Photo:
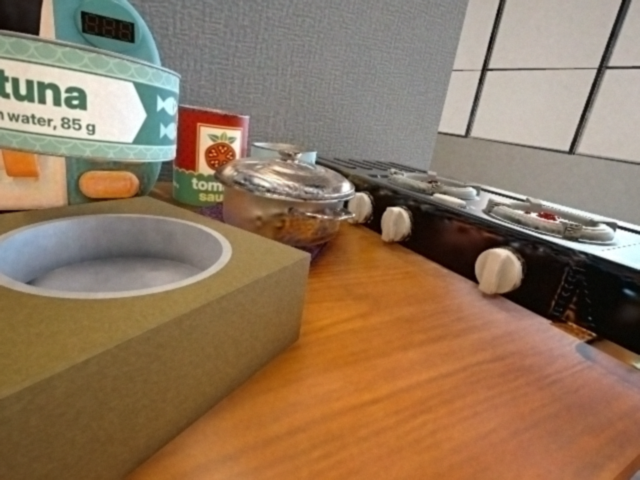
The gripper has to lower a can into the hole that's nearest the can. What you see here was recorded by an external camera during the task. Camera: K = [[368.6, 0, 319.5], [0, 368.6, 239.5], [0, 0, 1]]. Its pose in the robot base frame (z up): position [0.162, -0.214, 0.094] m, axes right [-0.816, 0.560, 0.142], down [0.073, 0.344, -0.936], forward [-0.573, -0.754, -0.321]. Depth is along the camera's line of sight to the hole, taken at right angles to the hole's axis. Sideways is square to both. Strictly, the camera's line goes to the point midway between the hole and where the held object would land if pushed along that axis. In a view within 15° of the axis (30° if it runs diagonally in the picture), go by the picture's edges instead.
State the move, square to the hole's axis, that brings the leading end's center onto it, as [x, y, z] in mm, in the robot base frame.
[-7.8, 29.8, 0.0]

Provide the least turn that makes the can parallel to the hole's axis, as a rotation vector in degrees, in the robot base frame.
[-3, 2, 0]

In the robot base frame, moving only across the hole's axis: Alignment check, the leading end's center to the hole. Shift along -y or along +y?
+y

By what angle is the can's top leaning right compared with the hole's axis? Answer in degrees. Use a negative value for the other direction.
+2

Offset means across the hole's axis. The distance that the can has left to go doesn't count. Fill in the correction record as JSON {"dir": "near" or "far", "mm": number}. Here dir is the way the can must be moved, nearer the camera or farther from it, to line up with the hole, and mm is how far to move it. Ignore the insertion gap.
{"dir": "near", "mm": 29.0}

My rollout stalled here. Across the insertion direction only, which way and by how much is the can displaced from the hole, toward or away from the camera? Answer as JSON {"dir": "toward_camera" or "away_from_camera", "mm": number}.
{"dir": "away_from_camera", "mm": 29.0}

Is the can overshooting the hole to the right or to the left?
left

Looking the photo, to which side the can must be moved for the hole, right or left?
Right

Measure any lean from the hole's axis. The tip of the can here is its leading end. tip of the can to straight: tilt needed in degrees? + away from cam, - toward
+3°

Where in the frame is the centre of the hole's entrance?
[121, 245]

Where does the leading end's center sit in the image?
[83, 149]

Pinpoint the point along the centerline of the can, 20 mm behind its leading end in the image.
[82, 92]

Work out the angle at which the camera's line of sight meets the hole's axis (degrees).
69

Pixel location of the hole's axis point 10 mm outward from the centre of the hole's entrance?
[120, 218]

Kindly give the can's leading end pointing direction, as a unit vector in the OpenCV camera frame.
[-0.14, 0.96, 0.26]

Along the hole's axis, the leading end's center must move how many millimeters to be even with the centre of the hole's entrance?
27.8 mm

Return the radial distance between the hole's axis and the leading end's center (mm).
30.8
